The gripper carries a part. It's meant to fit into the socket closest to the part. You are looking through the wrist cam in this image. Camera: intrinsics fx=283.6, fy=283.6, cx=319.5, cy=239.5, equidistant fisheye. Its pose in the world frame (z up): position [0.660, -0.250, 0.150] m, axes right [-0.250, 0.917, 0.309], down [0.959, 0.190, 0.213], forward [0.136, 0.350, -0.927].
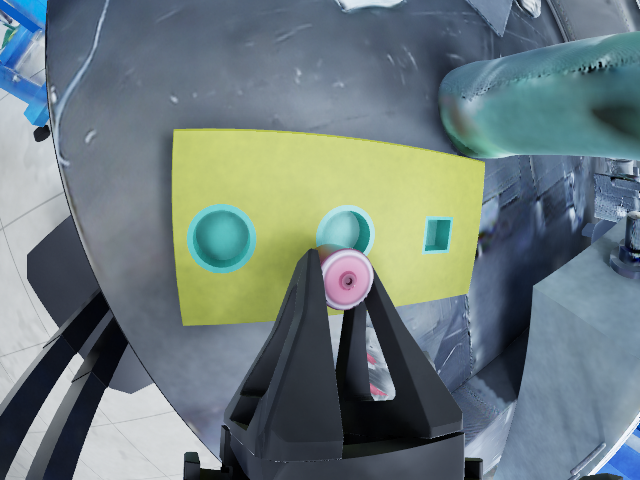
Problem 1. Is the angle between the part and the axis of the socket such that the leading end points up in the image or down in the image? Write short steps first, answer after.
Leading end at [328, 271]
20 mm back along its center line: [347, 280]
If it were straight, that would be at [345, 287]
The difference has a component of 5.9 px up in the image
At about 2.35 px/mm, that's 5.9 / 2.35 = 2.5 mm
Its tail end leans asin(2.5 / 20) = 7° that way, so its leading end points down in the image
Answer: Down
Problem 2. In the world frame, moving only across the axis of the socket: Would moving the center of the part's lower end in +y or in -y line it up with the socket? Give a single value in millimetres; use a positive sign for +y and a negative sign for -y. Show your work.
Move right ≈ 13.6 mm, along [-0.26, 0.96, 0.00]
Move down in the image ≈ -12.7 mm, along [0.96, 0.26, 0.00]
y: 13.6 × 0.96 + -12.7 × 0.26 = 9.8 mm
Answer: +9.8
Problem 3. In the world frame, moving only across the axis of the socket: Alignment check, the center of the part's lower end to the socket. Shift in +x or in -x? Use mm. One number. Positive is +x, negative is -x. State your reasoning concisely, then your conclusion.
Move right ≈ 13.6 mm, along [-0.26, 0.96, 0.00]
Move down in the image ≈ -12.7 mm, along [0.96, 0.26, 0.00]
x: 13.6 × -0.26 + -12.7 × 0.96 = -15.7 mm
Answer: -15.7
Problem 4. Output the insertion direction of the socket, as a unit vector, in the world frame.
[0.00, 0.00, -1.00]
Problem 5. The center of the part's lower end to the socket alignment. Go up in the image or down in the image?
Up
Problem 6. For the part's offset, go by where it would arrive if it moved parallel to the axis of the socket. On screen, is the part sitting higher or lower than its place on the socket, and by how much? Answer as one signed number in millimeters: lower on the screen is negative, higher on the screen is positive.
-12.7 mm
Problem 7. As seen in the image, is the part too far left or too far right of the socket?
Too far left
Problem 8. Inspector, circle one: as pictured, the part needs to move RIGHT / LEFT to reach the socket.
Right
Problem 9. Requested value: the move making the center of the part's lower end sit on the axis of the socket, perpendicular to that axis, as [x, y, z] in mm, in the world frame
[-15.8, 9.8, 0.0]
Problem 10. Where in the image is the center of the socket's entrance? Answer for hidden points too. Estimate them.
[346, 236]
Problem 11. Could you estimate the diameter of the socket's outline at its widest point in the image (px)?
53
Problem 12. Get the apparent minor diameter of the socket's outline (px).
47
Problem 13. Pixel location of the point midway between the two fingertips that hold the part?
[335, 262]
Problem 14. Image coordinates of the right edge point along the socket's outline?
[370, 235]
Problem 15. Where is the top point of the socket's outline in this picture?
[347, 210]
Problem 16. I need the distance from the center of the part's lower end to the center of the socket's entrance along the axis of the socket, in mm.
11.9
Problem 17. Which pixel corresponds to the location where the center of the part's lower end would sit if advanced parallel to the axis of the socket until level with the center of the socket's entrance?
[320, 263]
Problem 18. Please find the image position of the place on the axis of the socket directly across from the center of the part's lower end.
[356, 242]
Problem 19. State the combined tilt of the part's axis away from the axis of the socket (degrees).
8
